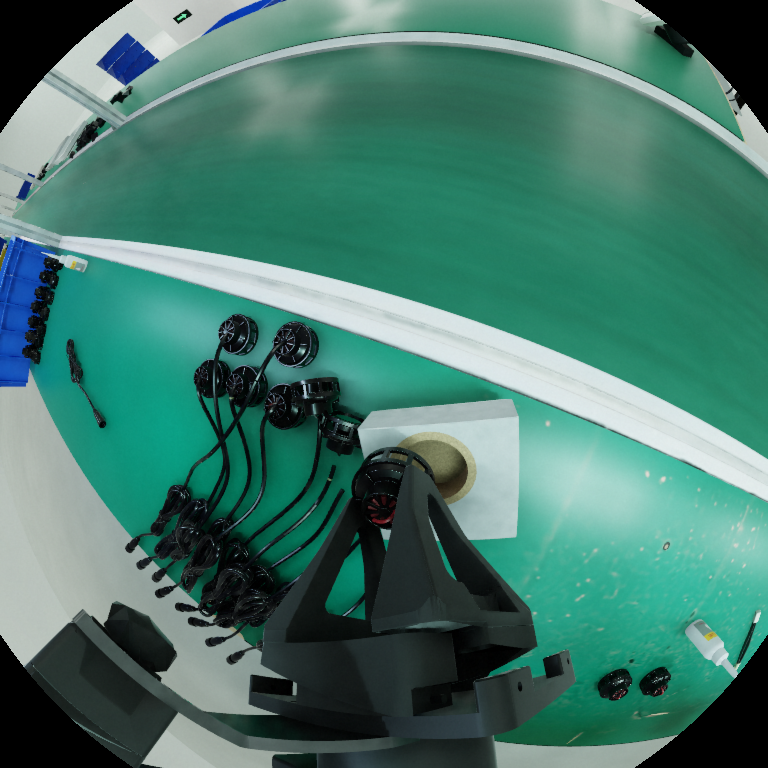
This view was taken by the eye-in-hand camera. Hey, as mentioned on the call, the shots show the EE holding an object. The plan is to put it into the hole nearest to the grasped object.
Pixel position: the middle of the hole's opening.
(432, 471)
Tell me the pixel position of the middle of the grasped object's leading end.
(397, 479)
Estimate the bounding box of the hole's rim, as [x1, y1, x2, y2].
[397, 440, 467, 500]
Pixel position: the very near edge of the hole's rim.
(442, 441)
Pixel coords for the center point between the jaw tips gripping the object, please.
(387, 487)
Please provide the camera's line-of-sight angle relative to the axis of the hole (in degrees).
32°
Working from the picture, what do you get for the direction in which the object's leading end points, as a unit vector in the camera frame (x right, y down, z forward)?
[0.24, -0.30, 0.92]
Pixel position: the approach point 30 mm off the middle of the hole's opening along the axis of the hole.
(424, 503)
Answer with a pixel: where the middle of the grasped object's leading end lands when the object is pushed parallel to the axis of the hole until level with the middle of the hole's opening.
(405, 458)
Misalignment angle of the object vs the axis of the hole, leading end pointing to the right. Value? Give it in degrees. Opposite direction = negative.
-1
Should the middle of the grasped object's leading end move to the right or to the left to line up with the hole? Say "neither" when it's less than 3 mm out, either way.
right
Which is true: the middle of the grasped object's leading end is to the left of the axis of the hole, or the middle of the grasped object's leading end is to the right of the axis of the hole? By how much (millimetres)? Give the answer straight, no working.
left, 17 mm
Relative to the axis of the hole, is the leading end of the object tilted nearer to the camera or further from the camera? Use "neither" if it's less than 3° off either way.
neither
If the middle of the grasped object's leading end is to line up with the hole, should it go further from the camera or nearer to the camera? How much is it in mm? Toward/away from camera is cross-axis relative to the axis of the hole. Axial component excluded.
further, 4 mm
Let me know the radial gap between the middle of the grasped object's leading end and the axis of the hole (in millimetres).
17 mm
